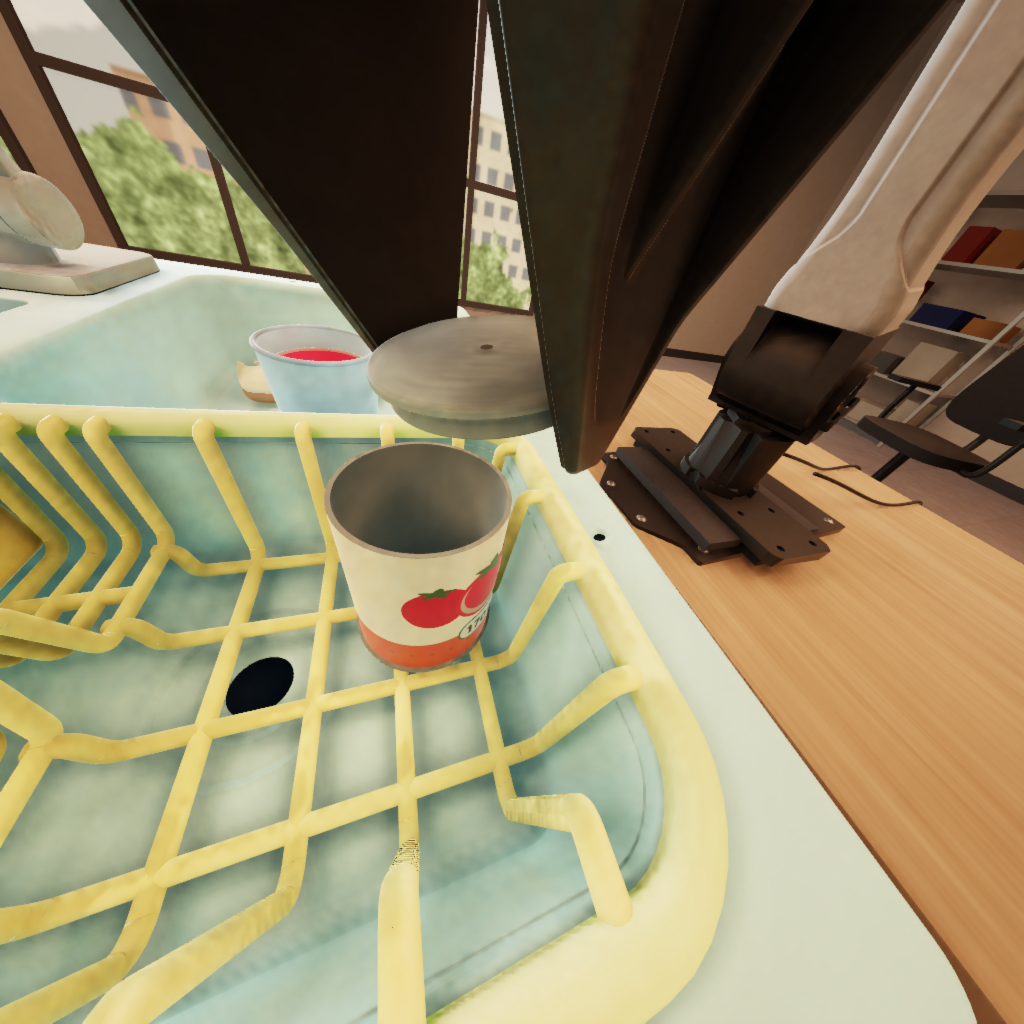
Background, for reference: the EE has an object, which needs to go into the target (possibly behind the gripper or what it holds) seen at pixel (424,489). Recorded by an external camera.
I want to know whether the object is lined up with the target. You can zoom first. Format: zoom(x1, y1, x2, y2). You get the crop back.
zoom(310, 210, 810, 710)
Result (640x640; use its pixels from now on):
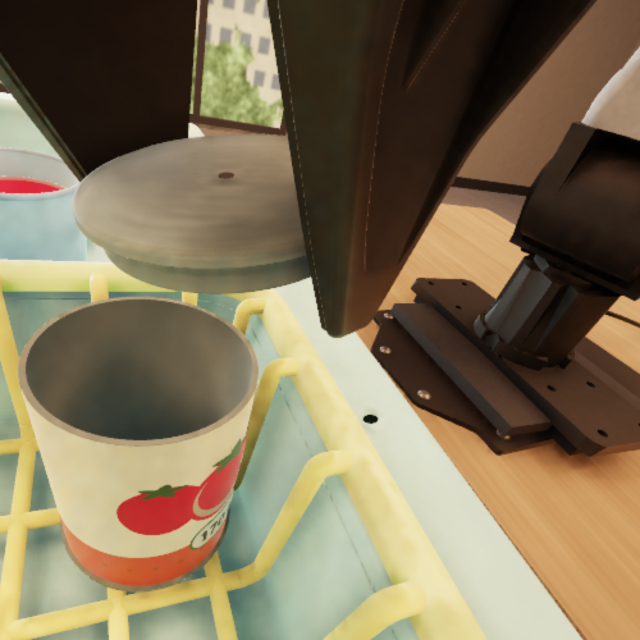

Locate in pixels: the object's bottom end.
(231, 223)

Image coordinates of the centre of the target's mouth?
(147, 357)

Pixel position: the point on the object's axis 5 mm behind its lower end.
(228, 192)

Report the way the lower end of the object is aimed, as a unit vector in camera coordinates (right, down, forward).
[0.03, 0.69, 0.73]

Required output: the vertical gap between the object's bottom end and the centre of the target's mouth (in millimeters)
26.8

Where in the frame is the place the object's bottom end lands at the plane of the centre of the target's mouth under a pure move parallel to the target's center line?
(213, 351)

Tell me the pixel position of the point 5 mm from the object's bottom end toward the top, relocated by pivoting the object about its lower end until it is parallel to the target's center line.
(235, 192)

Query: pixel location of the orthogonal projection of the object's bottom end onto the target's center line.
(147, 220)

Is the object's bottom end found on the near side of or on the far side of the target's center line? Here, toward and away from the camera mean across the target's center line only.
Far side

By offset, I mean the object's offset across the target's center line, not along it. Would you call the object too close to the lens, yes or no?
No

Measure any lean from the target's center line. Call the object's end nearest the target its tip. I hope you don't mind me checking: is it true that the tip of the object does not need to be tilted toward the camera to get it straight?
No

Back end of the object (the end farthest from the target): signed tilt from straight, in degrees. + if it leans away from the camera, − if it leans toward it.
-3°

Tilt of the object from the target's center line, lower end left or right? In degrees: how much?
13° right

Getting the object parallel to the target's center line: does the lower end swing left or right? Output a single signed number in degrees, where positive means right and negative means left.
-13
